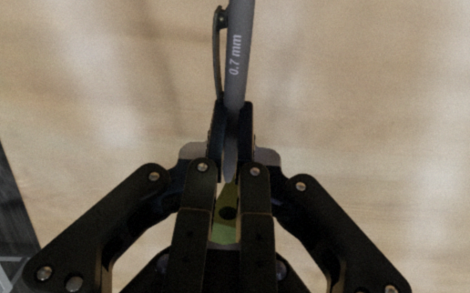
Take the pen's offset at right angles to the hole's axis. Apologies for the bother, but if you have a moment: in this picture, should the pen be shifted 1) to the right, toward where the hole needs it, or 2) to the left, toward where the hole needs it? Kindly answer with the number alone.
1
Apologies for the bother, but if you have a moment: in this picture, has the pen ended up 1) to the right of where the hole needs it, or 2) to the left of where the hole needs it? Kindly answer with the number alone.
2
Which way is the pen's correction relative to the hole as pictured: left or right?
Right
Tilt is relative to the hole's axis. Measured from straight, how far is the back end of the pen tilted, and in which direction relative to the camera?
20°, toward the camera
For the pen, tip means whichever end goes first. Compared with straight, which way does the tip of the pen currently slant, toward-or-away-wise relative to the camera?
Away from the camera
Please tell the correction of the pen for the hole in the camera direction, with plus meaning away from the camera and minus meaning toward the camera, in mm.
-7 mm
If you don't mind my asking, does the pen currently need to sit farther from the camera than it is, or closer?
closer
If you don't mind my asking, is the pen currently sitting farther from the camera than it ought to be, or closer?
farther
